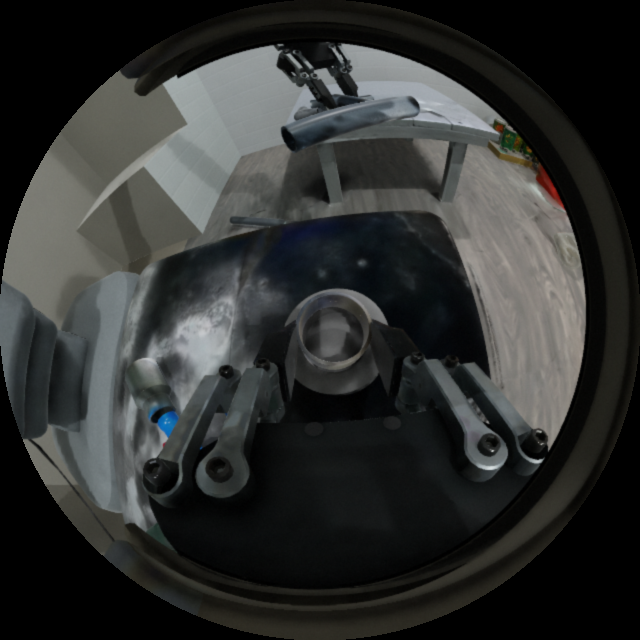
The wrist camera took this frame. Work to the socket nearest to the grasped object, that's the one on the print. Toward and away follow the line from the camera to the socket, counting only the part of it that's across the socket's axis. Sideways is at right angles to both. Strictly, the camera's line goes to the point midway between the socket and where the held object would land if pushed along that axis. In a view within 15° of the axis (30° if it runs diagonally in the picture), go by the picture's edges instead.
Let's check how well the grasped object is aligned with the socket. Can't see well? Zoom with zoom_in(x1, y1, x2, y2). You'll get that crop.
zoom_in(280, 280, 410, 410)
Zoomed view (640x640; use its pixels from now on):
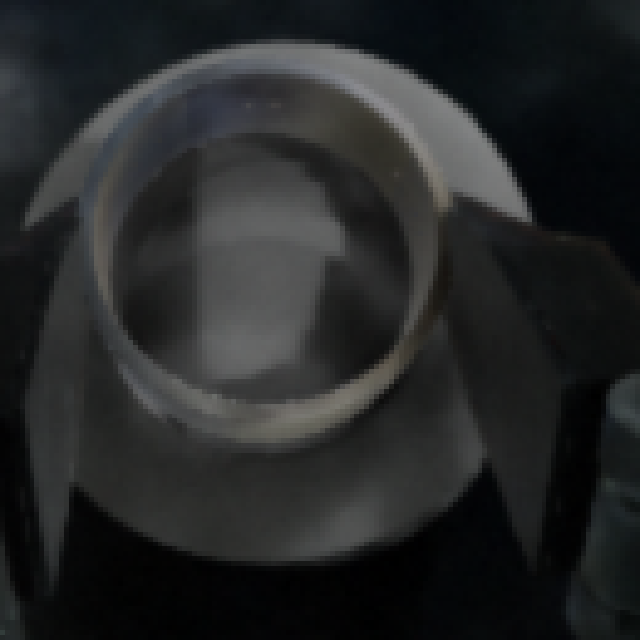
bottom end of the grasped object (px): x=261, y=274
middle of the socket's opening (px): x=265, y=284
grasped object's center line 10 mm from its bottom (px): x=263, y=253
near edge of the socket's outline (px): x=342, y=434
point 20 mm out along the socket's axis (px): x=241, y=238
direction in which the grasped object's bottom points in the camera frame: [0.03, 0.33, 0.95]
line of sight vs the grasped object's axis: 15 deg
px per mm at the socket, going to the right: 7.4
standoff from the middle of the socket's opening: 5.7 mm
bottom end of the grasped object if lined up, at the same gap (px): x=259, y=272
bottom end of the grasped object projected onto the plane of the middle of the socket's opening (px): x=267, y=286
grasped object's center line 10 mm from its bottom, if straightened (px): x=249, y=251
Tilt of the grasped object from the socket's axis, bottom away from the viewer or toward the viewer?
away
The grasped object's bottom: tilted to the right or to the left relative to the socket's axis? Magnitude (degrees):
8 deg left
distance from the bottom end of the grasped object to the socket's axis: 0.4 mm
